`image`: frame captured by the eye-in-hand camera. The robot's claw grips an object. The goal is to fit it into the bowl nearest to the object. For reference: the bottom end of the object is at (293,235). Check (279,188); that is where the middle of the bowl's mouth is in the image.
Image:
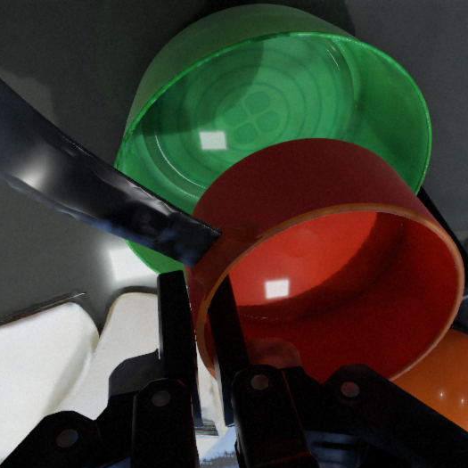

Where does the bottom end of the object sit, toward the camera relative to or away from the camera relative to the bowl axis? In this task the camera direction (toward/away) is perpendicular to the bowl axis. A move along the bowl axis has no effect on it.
toward
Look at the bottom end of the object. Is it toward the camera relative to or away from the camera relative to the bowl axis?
toward
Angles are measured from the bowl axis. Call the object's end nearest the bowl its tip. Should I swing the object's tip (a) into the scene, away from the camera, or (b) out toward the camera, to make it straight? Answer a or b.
b
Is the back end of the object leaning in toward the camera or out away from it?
toward
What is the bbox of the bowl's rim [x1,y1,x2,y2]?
[115, 38, 427, 293]
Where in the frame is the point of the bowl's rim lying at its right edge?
(428,127)
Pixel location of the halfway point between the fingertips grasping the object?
(196,293)
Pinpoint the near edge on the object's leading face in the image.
(256,147)
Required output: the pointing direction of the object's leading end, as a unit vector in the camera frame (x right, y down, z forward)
[-0.26, -0.63, 0.73]
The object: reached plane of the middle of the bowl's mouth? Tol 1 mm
no
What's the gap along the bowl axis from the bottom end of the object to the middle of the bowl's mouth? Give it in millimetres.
37.0 mm
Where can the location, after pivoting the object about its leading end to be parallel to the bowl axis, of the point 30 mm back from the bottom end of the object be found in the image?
(323,311)
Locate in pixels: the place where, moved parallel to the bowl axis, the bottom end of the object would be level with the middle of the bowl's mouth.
(263,162)
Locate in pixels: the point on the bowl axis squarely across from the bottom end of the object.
(309,261)
